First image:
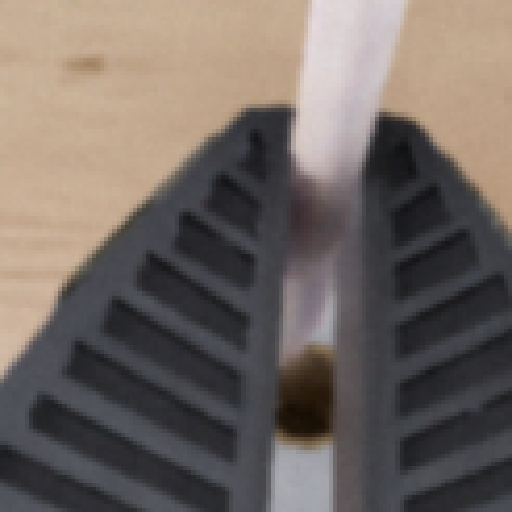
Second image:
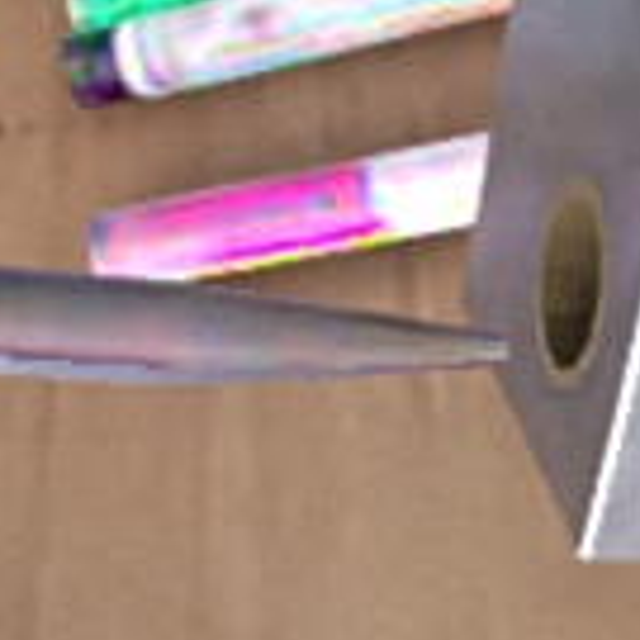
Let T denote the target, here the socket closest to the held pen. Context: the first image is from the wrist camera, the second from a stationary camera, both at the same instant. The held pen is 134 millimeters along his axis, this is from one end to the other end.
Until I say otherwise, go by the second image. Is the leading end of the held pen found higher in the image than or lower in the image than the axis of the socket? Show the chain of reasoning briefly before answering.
Leading end at [503, 349], socket at [569, 280]
Gap along the axis ≈ 4.1 mm
Pushed straight in, it lands at [562, 351]
Its miss has a component of 71.3 px down in the image
Scale that way ≈ 15.25 px/mm
Offset = 71.3 / 15.25 = 4.7 mm
Answer: lower
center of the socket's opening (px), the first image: [305, 394]
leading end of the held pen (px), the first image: [283, 359]
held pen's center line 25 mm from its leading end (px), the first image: [295, 305]
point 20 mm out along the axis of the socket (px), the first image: [316, 357]
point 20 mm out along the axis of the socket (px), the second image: [271, 264]
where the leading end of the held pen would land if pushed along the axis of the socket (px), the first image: [282, 366]
